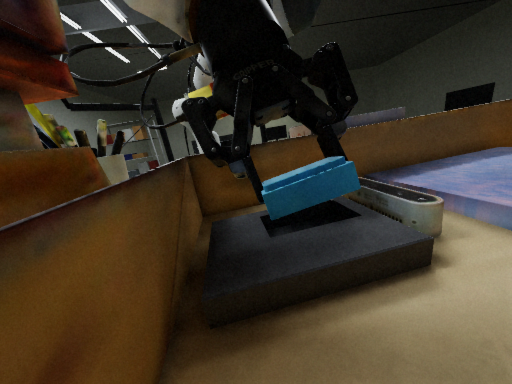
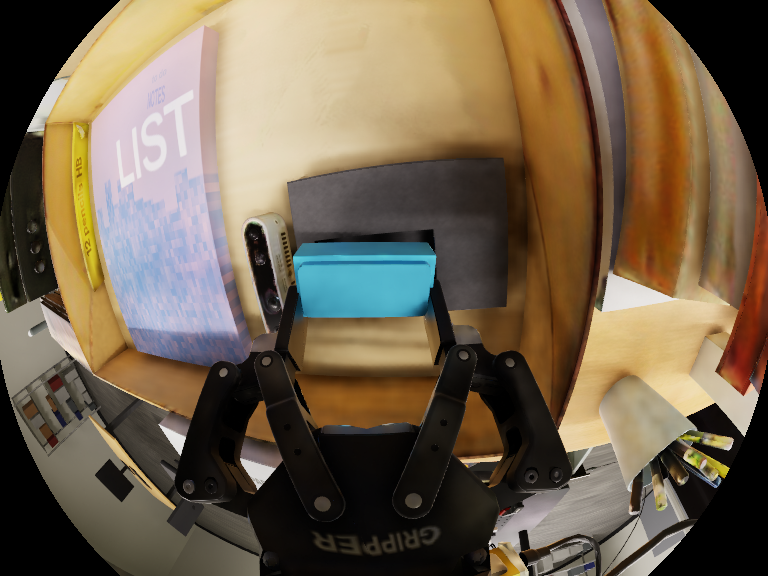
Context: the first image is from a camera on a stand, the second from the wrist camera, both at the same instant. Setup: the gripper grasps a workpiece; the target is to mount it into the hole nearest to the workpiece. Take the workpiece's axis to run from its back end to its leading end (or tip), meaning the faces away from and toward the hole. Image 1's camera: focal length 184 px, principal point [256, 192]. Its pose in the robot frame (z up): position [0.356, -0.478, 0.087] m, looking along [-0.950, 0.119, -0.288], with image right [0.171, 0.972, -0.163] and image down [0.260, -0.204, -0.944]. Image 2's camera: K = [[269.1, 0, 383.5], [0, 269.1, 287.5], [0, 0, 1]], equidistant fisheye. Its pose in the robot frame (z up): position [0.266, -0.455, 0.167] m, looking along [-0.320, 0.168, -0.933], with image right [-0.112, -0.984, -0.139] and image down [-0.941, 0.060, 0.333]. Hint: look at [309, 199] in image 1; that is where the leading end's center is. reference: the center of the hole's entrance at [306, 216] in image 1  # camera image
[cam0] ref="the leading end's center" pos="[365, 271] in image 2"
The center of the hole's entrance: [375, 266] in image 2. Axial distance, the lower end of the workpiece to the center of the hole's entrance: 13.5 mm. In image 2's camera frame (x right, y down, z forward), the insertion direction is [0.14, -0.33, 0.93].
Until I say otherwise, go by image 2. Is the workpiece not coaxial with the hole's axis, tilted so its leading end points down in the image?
no
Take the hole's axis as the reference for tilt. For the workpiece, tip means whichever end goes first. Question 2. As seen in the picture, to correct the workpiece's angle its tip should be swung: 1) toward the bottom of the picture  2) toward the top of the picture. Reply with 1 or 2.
1
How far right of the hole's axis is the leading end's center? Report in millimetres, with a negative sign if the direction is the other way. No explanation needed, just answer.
-3.0
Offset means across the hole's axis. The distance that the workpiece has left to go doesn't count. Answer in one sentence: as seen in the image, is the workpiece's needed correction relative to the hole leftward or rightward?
Its needed correction is rightward.
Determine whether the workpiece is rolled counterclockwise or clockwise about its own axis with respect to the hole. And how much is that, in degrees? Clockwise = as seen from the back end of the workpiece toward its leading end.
clockwise, 8 deg
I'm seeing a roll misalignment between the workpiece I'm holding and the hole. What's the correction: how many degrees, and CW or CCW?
8° CCW
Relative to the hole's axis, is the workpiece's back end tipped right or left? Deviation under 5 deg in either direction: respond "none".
right
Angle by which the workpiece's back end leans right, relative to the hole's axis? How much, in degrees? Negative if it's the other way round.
11
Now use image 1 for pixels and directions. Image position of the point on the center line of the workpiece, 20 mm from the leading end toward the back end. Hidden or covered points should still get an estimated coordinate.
[300, 175]
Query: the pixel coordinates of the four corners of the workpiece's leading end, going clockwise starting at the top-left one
[268, 208], [339, 182], [361, 188], [271, 220]
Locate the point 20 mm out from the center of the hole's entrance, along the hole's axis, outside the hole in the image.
[304, 192]
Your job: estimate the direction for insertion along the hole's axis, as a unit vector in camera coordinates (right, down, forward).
[0.16, 0.94, 0.29]
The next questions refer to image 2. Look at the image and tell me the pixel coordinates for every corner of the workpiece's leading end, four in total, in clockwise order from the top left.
[302, 243], [427, 242], [423, 297], [308, 298]
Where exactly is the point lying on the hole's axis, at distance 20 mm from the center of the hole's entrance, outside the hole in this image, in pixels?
[368, 276]
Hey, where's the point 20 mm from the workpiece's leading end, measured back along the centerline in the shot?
[364, 288]
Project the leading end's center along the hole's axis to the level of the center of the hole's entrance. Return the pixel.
[370, 264]
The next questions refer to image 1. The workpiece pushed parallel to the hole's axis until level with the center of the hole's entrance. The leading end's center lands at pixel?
[310, 215]
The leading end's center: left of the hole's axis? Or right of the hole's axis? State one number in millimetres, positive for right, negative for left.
3.1
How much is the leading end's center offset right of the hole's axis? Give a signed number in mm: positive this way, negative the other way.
3.1
